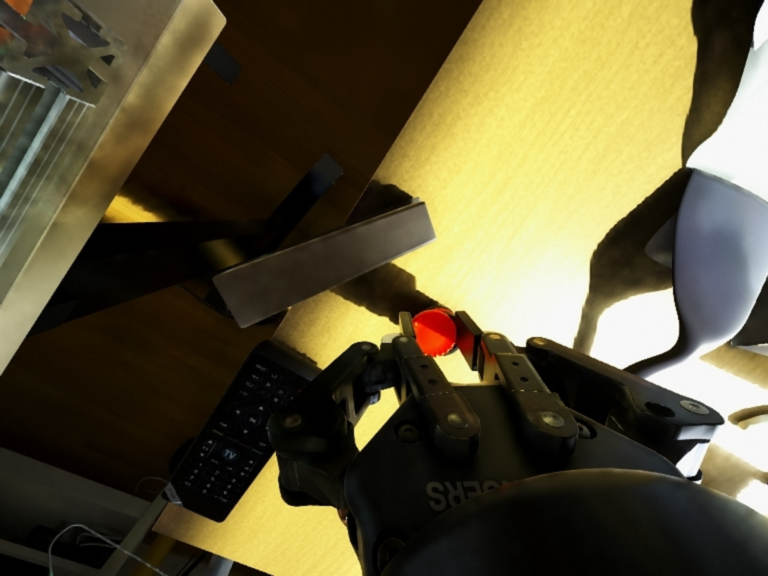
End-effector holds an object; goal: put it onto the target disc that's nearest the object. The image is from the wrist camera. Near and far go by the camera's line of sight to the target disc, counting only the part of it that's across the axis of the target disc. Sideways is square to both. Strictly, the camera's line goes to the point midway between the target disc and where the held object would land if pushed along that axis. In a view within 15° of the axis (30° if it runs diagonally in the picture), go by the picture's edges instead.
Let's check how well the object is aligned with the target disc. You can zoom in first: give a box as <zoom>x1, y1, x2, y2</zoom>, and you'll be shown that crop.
<zoom>370, 260, 500, 390</zoom>
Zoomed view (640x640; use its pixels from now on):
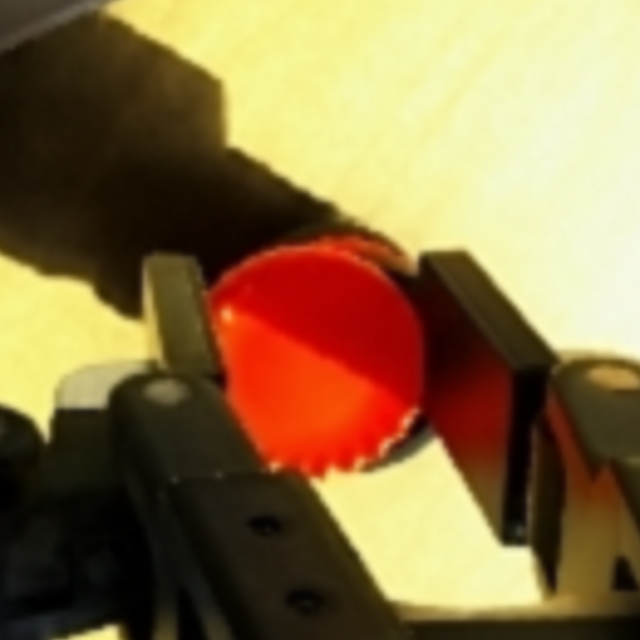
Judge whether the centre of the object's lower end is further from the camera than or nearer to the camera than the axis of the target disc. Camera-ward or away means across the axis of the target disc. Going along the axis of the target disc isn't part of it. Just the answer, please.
nearer
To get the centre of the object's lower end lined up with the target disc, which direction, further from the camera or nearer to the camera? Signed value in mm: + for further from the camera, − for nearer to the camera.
8
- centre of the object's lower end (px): (300, 354)
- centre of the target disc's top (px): (356, 374)
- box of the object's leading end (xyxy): [183, 242, 416, 462]
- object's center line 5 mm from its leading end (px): (307, 369)
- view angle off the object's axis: 24°
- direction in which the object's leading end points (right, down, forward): [-0.01, -0.21, 0.98]
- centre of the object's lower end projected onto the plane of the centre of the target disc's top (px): (296, 346)
